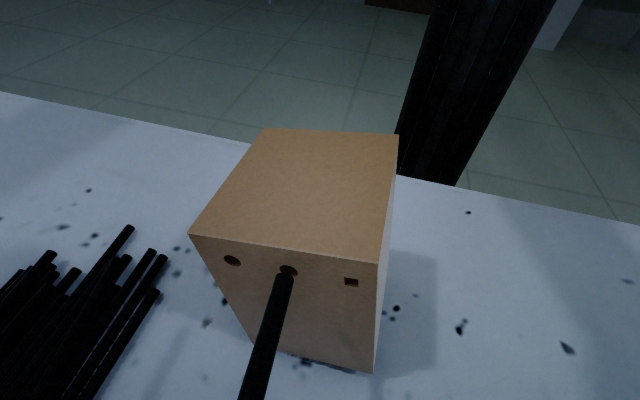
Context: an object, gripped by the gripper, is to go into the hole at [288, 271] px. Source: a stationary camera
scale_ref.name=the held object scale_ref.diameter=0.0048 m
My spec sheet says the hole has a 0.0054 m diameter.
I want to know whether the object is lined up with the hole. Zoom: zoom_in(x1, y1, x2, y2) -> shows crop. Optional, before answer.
zoom_in(160, 160, 400, 400)
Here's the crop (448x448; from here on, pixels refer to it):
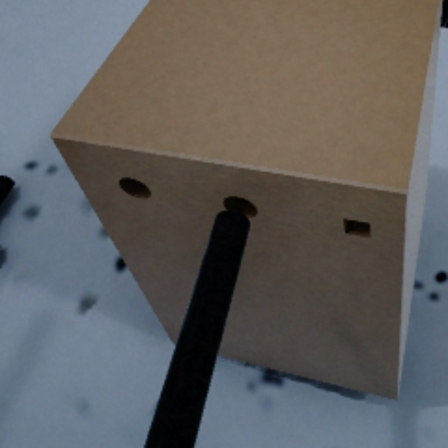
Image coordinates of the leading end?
(232, 221)
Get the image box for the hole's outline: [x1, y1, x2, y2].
[223, 196, 257, 218]
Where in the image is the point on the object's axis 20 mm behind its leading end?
(189, 373)
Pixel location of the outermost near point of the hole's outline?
(243, 198)
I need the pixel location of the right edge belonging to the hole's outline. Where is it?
(257, 214)
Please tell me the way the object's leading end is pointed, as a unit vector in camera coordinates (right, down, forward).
[0.15, -0.63, 0.77]
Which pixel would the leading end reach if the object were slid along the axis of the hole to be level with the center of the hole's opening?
(248, 183)
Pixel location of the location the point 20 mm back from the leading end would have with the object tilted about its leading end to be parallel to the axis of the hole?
(171, 375)
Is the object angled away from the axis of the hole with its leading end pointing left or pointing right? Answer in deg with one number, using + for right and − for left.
-5
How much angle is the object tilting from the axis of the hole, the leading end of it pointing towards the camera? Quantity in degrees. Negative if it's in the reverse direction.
-7
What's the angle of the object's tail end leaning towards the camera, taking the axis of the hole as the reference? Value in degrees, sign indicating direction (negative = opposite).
7
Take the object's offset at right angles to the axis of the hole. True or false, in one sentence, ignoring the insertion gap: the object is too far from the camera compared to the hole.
False, it is not too far from the camera.
